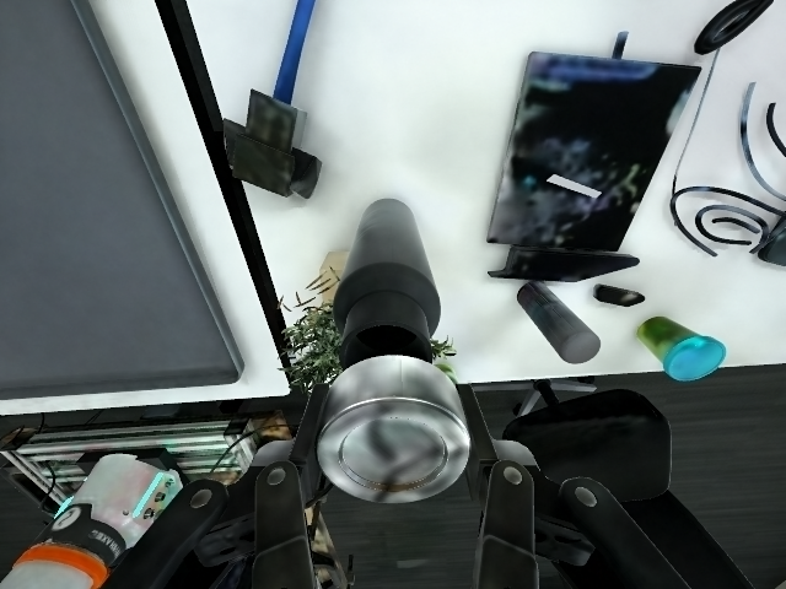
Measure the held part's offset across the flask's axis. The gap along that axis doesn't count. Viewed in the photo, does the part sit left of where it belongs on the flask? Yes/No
No
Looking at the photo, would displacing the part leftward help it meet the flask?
Yes
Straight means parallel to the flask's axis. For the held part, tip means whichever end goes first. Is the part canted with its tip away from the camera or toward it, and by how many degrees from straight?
Tip away from the camera, 3°
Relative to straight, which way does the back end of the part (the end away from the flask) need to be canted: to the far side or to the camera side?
Far side
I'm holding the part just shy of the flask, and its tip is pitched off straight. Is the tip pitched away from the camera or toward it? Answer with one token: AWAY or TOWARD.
AWAY
